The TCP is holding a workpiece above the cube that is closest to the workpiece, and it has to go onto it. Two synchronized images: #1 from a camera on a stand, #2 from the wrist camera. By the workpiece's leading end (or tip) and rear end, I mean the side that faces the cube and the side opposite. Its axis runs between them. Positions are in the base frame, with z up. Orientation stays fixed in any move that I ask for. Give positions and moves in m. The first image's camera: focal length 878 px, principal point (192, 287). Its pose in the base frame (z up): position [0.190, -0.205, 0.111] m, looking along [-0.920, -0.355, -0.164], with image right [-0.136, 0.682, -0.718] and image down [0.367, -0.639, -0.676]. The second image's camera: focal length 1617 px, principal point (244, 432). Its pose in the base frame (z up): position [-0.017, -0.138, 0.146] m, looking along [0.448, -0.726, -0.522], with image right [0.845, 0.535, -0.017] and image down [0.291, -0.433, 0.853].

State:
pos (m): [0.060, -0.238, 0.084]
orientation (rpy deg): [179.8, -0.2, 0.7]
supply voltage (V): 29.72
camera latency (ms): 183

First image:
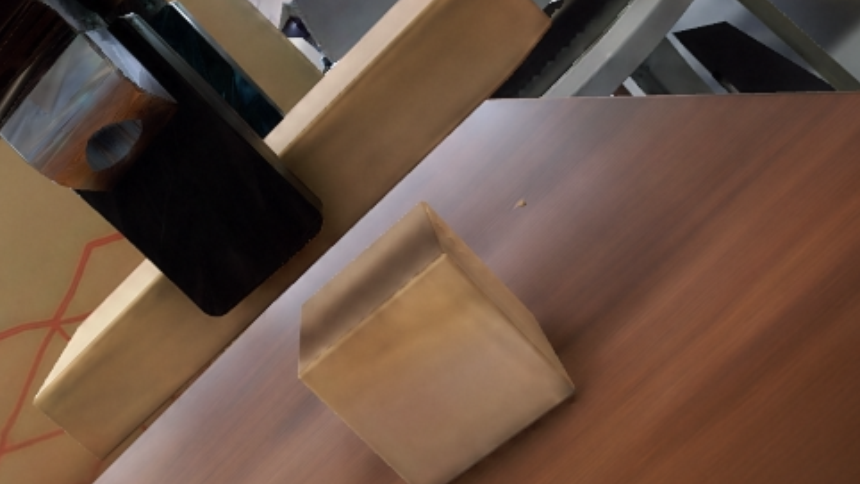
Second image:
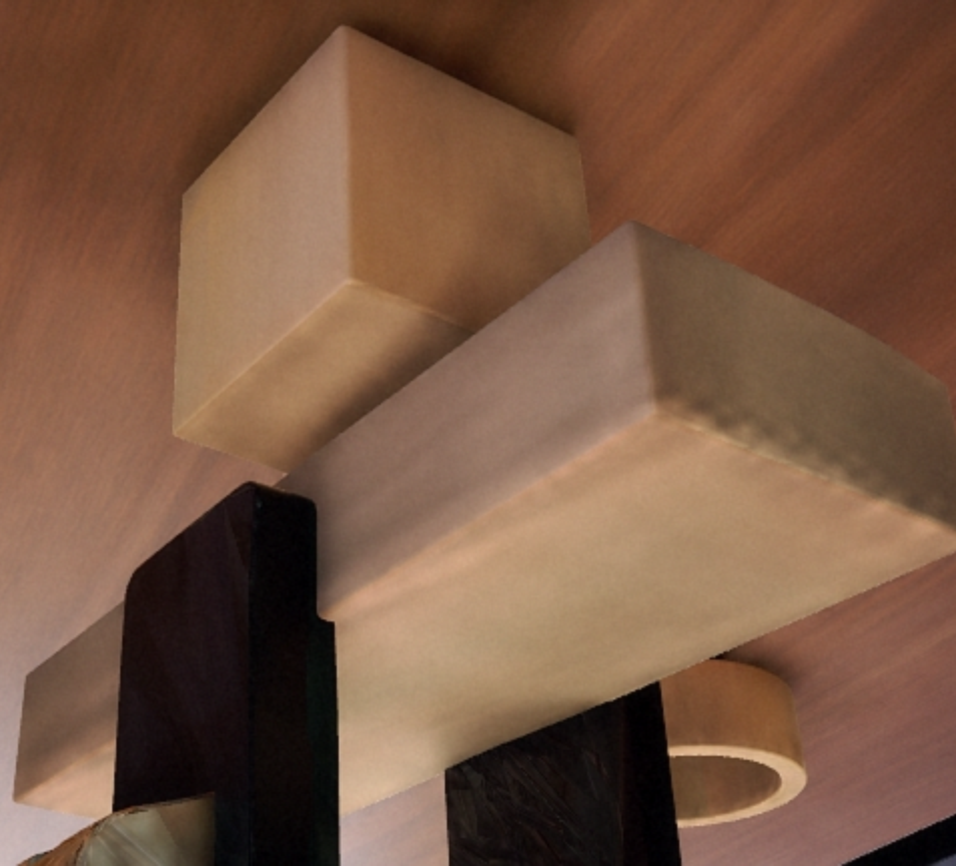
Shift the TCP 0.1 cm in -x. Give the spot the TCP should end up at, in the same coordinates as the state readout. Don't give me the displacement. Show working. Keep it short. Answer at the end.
Now at [0.060, -0.238, 0.084]
Move by [-0.001, 0.000, 0.000]
x: 0.060 - 0.001 = 0.059
y: -0.238 + 0.000 = -0.238
z: 0.084 + 0.000 = 0.084
Answer: [0.059, -0.238, 0.084]
